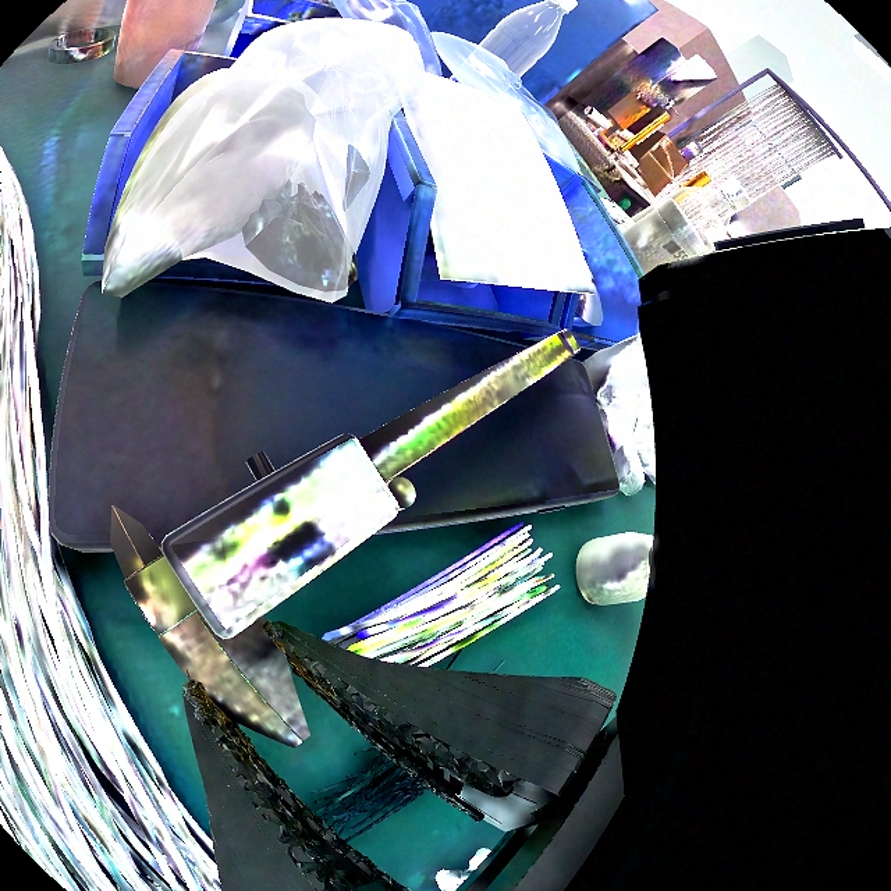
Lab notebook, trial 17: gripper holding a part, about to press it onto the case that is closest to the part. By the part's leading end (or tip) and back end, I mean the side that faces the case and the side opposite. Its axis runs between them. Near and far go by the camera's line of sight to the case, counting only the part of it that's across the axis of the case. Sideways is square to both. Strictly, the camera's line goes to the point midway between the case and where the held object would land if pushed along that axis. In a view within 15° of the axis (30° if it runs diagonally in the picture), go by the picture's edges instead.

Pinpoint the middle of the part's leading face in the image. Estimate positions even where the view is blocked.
[456, 424]
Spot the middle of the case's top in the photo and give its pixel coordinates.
[427, 408]
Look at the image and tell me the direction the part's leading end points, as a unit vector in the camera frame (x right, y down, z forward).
[-0.57, 0.32, 0.76]
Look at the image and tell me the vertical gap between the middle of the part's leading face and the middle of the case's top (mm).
24.2 mm
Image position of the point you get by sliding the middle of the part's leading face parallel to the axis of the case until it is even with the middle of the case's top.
[423, 444]
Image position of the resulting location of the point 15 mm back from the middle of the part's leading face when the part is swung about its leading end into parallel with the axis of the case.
[480, 409]
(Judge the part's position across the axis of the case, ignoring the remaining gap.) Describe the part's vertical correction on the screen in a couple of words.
Move it up
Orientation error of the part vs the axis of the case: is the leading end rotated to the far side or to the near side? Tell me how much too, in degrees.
0°
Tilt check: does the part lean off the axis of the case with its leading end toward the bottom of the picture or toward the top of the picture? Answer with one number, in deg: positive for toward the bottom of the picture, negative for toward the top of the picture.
0
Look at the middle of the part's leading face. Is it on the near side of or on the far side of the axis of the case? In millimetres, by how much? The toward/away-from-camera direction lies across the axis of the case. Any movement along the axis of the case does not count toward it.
Near side, 13.5 mm
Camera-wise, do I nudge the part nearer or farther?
farther
